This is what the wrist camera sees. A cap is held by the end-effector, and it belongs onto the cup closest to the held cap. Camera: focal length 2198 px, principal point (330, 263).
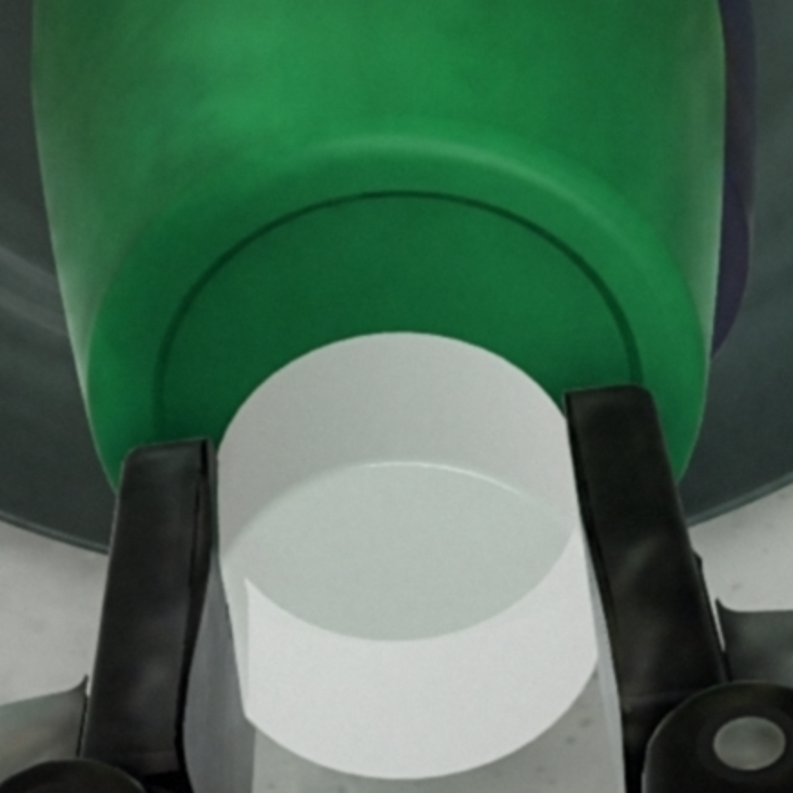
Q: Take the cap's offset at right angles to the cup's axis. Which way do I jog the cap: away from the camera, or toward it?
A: toward
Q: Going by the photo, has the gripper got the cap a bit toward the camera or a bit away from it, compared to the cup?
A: A bit away from the camera, 3.4 mm.
